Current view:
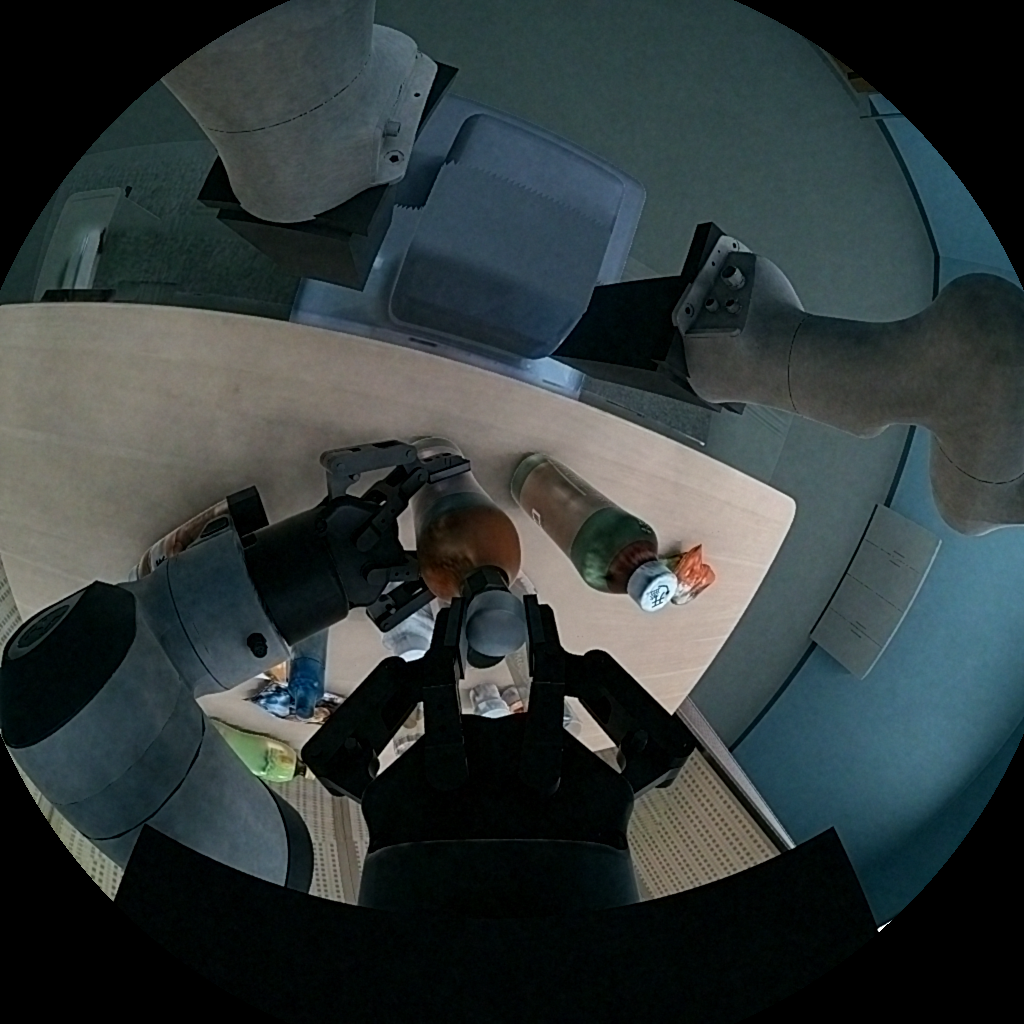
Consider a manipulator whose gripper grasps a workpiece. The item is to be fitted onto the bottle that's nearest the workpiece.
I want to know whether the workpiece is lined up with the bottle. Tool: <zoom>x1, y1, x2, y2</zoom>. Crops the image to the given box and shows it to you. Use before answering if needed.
<zoom>440, 550, 540, 650</zoom>
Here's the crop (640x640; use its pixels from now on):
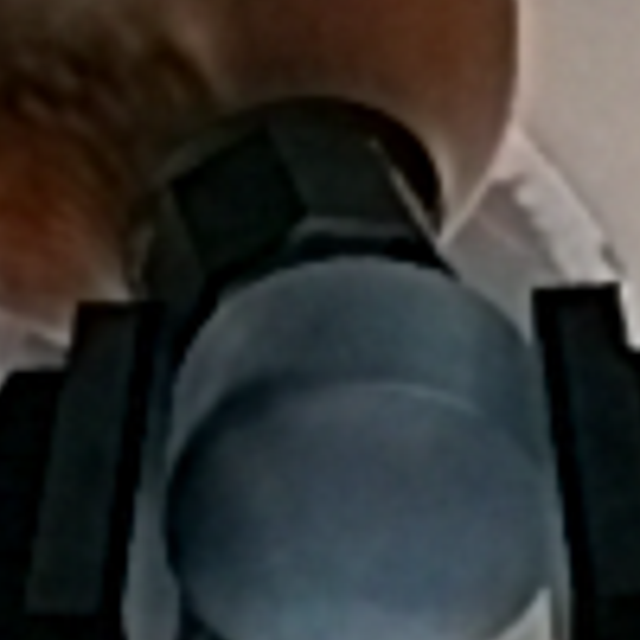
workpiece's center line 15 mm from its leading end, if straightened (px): [420, 527]
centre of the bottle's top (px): [325, 336]
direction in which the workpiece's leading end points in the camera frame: [-0.04, -0.39, 0.92]
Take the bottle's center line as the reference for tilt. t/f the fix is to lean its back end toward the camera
false
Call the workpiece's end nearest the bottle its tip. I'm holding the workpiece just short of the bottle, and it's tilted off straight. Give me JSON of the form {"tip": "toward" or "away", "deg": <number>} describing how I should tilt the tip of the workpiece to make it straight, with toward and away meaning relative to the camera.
{"tip": "toward", "deg": 8}
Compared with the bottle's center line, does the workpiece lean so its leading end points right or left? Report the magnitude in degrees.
right, 15°
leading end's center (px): [361, 404]
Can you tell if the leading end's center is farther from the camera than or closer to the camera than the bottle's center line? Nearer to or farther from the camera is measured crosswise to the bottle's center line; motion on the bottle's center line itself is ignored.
farther
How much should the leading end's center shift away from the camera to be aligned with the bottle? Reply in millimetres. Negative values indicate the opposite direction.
-5
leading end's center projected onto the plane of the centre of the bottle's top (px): [346, 373]
